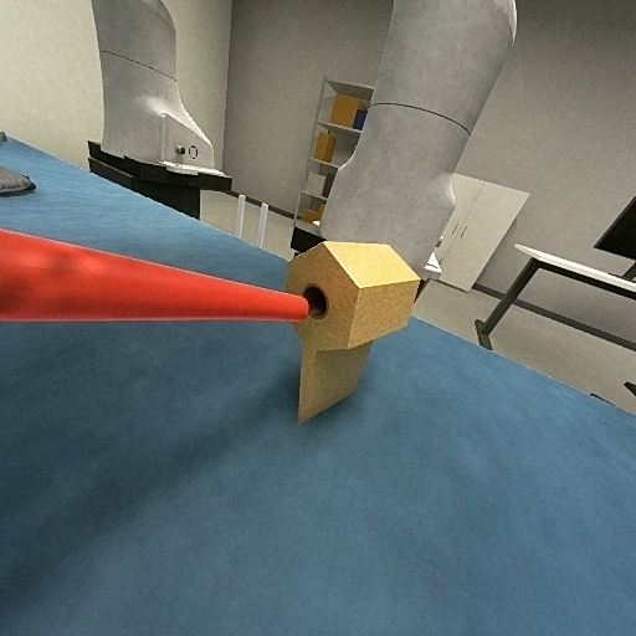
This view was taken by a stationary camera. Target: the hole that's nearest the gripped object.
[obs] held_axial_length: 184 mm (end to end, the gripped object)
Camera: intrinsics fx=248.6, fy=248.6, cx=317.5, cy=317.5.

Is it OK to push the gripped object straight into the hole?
Not yet. Swing the gripped object's tail end 12° toward the bottom of the picture and 10° away from the viewer, pivoting on its leading end. Shift the gripped object 2 mm toward the top of the picture and 1 mm toward the viewer. Then slide it straight in.
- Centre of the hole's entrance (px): (314, 301)
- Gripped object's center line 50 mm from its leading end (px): (92, 282)
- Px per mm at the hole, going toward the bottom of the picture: 3.0
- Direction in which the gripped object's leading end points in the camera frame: [0.62, 0.06, 0.78]
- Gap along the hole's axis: 6 mm
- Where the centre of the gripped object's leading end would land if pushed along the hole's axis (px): (313, 306)
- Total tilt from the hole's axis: 16°
